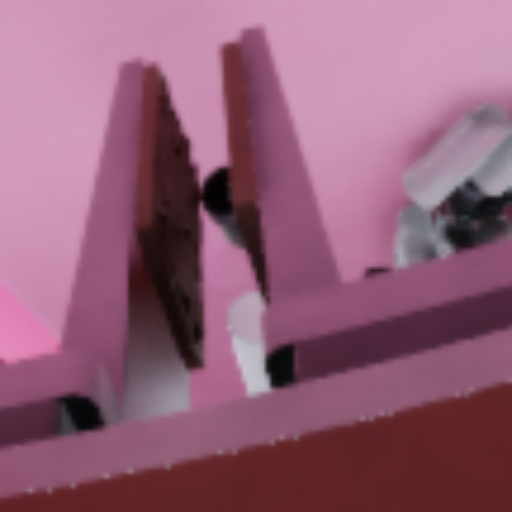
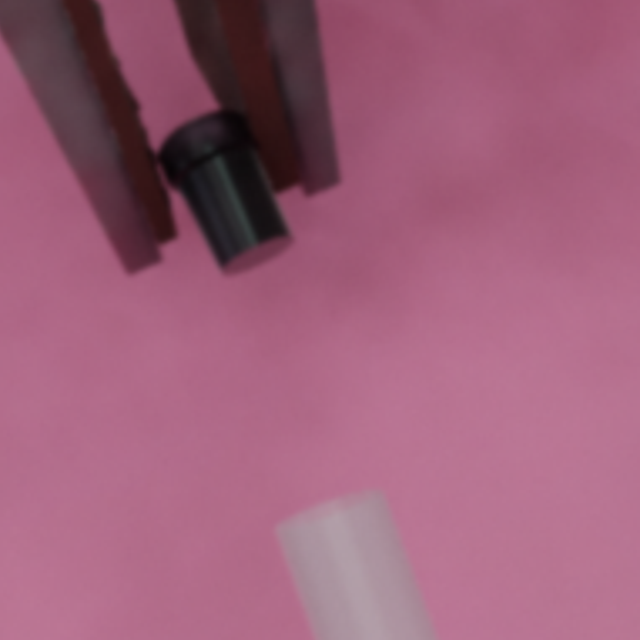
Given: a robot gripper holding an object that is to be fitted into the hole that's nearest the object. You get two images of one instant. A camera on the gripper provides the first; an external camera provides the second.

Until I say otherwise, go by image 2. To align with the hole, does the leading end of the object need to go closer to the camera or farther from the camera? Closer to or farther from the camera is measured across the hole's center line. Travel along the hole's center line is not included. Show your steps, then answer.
Image 2: leading end at (258, 255), hole at (329, 509)
Image 1: leading end at (246, 227), hole at (256, 317)
Let g be the gap along the axis, d the offset away from image 2's camera, and s the offset to the right in image 2
s ≈ 1.8 mm
In image 2 it looks 22.6 mm out along the axis: 0.99 g - 0.12 d = 22.6
In image 1 it looks 13.3 mm out along the axis: 0.47 g + 0.87 d - 0.13 s = 13.3
Solving: g = 23.2 mm, d = 3.0 mm
Answer: Closer
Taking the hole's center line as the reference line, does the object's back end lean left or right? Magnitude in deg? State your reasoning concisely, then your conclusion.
Leading end at (258, 255)
10 mm back along its center line: (207, 151)
If it were straight, that would be at (218, 149)
The difference has a component of 11.2 px left
At about 11.62 px/mm, that's 11.2 / 11.62 = 1.0 mm
Its back end leans asin(1.0 / 10) = 6° that way, so its leading end points right
Answer: Left, 6°
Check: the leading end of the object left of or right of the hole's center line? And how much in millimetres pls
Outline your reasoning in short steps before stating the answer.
Leading end at (258, 255), hole at (329, 509)
Gap along the axis ≈ 23.1 mm
Pushed straight in, it lands at (350, 506)
Its miss has a component of 21.1 px right
Scale that way ≈ 11.96 px/mm
Offset = 21.1 / 11.96 = 1.8 mm
Answer: Right, 1.8 mm
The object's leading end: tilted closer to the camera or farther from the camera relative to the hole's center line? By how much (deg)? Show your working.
Leading end at (258, 255)
10 mm back along its center line: (207, 151)
If it were straight, that would be at (218, 149)
The difference has a component of 2.5 px closer to the camera
At about 4.32 px/mm, that's 2.5 / 4.32 = 0.6 mm
Its back end leans asin(0.6 / 10) = 3° that way, so its leading end points farther from the camera
Answer: Farther, 3°
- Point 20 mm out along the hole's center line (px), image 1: (239, 256)
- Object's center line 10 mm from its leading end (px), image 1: (231, 195)
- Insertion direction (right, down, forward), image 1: [0.17, 0.63, 0.76]
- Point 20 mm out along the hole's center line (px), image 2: (247, 287)
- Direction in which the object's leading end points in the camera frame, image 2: [0.43, 0.90, -0.02]
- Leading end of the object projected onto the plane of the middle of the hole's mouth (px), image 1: (265, 300)
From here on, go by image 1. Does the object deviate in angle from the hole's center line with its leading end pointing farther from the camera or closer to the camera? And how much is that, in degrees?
Farther, 3°
